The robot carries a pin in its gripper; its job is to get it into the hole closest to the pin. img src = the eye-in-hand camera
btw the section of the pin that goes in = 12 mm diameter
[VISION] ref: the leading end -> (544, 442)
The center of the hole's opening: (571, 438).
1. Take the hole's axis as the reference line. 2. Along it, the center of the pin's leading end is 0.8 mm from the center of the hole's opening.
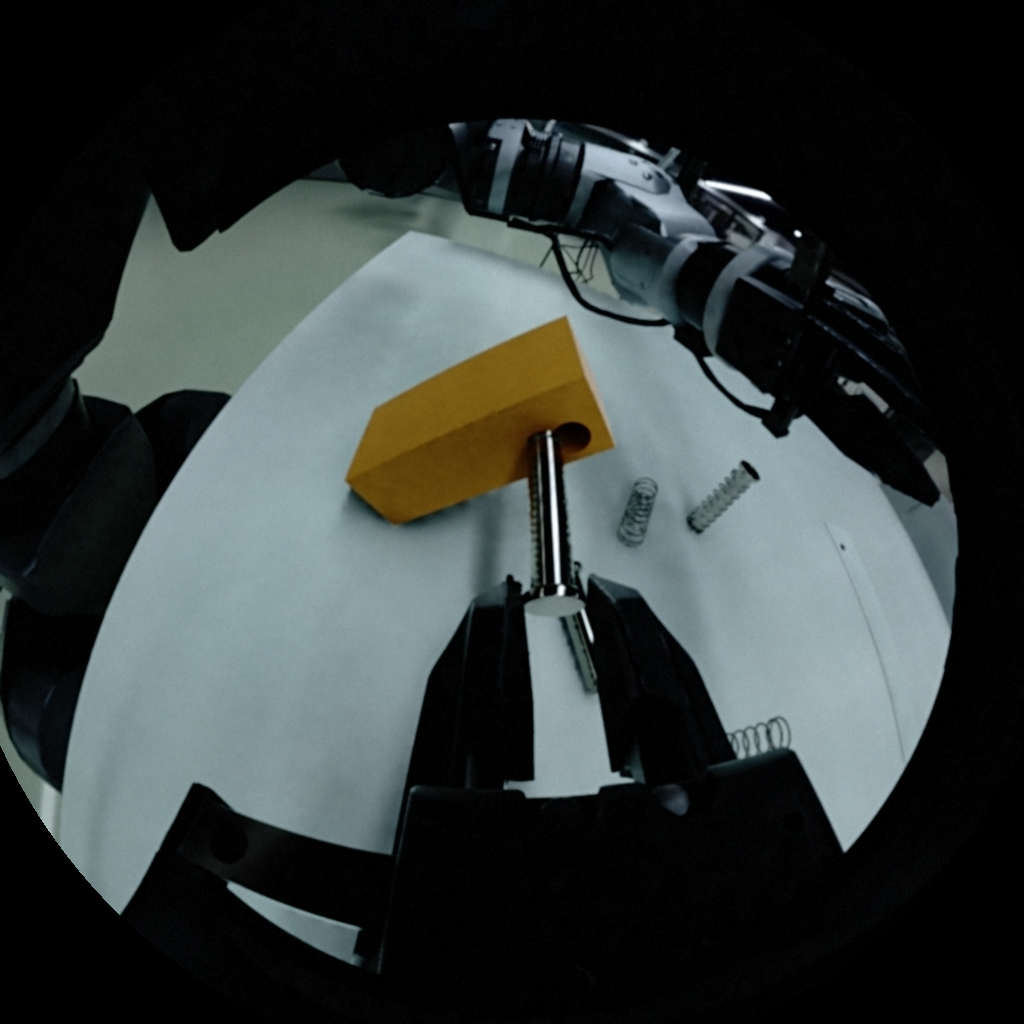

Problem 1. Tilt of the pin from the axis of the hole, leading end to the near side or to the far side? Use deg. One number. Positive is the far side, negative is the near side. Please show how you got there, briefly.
Leading end at (544, 442)
50 mm back along its center line: (552, 579)
If it were straight, that would be at (553, 569)
The difference has a component of 10.1 px to the far side
At about 1.92 px/mm, that's 10.1 / 1.92 = 5.3 mm
Its back end leans asin(5.3 / 50) = 6° that way, so its leading end points to the near side
Answer: -6
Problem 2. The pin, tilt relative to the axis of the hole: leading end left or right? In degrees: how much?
1 deg right
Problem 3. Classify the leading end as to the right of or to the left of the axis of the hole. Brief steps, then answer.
Leading end at (544, 442), hole at (571, 438)
Gap along the axis ≈ 0.8 mm
Pushed straight in, it lands at (543, 440)
Its miss has a component of 27.4 px left
Scale that way ≈ 2.92 px/mm
Offset = 27.4 / 2.92 = 9.4 mm
Answer: left
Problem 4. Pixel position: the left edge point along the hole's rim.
(551, 440)
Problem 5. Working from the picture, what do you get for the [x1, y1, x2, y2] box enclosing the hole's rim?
[551, 422, 591, 453]
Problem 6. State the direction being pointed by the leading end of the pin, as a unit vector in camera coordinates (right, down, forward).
[0.00, -0.83, 0.55]
